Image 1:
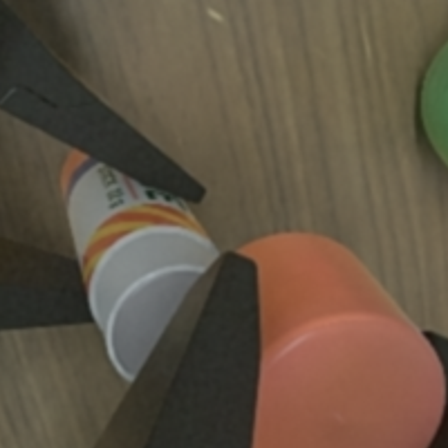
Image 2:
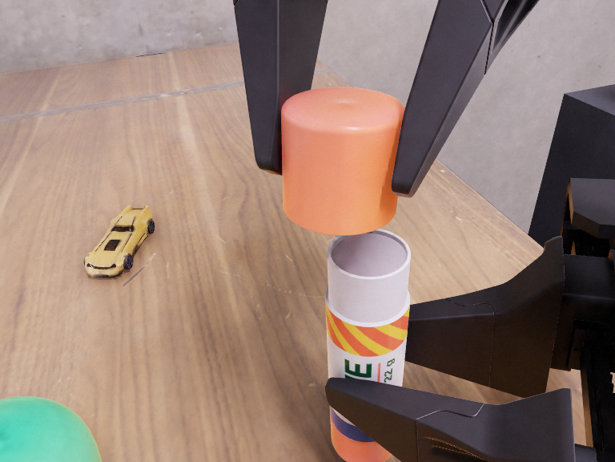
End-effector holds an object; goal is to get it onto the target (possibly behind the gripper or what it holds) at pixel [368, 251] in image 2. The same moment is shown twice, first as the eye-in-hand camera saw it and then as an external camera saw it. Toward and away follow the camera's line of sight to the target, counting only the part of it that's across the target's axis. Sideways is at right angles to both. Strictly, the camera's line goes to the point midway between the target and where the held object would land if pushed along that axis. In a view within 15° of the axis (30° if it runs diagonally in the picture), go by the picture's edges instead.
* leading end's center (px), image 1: (285, 321)
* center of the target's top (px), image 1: (179, 332)
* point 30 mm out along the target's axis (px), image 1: (222, 428)
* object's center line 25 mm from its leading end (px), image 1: (343, 422)
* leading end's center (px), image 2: (339, 204)
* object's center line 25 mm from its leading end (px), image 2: (343, 103)
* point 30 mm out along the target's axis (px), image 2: (370, 159)
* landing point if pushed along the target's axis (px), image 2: (340, 283)
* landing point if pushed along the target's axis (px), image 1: (237, 256)
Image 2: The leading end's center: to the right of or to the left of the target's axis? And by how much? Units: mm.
left, 7.8 mm
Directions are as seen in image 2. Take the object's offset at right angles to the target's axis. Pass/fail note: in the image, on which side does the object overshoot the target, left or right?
Left
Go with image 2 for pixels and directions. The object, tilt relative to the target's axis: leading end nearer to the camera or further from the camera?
nearer
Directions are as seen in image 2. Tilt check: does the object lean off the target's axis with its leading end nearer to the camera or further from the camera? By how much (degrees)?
nearer, 2°
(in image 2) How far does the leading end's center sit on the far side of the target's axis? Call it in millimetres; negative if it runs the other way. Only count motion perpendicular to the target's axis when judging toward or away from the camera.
-14.7
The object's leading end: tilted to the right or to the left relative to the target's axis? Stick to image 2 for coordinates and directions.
left
